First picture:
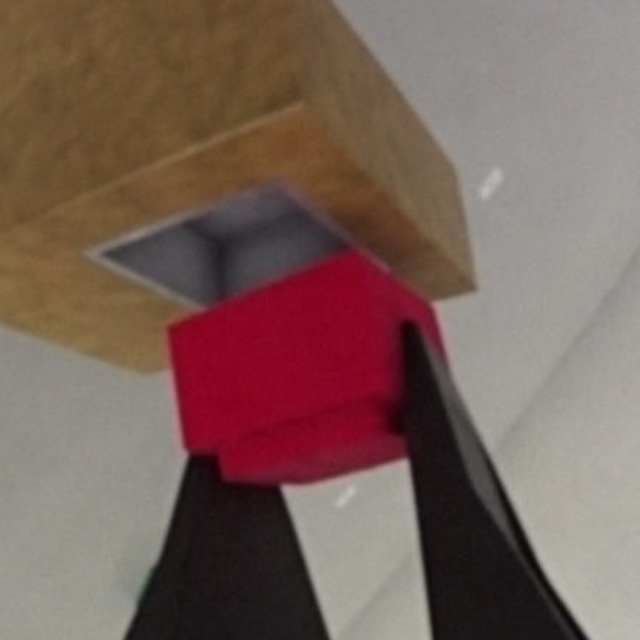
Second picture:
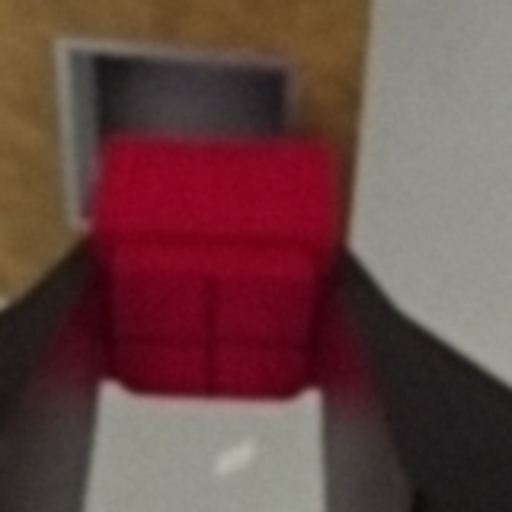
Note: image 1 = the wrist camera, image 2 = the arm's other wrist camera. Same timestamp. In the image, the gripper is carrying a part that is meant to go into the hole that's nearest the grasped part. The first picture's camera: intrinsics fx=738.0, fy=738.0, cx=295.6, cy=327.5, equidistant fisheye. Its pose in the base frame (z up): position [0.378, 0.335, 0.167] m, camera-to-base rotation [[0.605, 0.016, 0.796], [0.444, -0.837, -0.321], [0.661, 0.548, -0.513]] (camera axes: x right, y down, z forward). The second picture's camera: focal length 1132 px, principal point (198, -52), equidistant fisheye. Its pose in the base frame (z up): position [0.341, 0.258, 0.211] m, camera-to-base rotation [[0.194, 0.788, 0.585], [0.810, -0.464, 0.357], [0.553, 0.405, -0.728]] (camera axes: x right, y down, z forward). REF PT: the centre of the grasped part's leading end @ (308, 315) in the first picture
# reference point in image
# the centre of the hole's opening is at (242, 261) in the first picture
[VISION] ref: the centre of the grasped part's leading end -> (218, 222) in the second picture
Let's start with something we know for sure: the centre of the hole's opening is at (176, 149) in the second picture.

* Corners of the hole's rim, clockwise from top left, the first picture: (97, 254), (276, 186), (377, 269), (218, 314)
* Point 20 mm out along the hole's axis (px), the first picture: (247, 381)
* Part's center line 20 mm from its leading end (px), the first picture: (333, 439)
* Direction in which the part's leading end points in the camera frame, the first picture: [-0.18, -0.92, 0.34]
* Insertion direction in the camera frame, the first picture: [-0.06, -0.94, 0.35]
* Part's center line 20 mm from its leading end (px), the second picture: (212, 320)
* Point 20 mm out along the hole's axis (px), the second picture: (151, 230)
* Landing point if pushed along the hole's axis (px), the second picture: (227, 185)
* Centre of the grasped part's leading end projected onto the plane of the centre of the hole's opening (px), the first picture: (304, 260)
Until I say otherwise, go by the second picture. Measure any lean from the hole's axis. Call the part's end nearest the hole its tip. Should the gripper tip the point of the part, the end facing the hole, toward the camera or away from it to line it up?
Away from it
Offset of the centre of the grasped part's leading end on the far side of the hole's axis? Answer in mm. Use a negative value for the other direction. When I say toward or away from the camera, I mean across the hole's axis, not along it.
4.1
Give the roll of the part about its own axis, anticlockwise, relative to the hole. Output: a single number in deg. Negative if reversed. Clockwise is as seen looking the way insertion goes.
0
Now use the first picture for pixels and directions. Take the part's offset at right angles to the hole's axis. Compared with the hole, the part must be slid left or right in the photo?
Left
